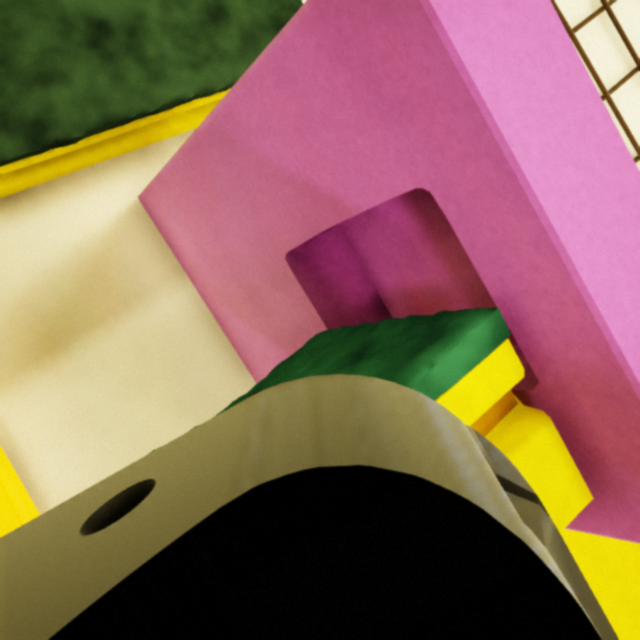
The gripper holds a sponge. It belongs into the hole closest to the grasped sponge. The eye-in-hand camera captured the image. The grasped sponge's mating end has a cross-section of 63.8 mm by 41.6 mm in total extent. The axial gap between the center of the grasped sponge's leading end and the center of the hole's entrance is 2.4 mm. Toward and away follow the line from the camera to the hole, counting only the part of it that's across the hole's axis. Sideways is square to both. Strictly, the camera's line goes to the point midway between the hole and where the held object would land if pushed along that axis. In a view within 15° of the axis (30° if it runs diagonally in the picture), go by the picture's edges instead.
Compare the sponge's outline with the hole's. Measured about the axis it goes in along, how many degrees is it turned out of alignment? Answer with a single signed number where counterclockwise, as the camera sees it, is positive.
-2 degrees
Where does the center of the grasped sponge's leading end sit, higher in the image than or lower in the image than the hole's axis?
Lower
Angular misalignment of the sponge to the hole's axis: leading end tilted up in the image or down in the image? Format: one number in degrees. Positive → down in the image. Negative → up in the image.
0
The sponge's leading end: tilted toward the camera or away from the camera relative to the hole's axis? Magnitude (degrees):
0°
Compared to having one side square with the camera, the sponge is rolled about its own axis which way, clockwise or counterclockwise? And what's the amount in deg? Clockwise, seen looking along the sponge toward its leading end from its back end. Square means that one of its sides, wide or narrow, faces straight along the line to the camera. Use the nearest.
Clockwise, 23°
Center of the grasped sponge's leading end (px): [444, 394]
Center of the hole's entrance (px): [390, 309]
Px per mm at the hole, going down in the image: 4.7
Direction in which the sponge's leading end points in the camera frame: [0.74, -0.53, 0.41]
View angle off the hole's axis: 61°
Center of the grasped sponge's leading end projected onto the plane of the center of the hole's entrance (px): [452, 388]
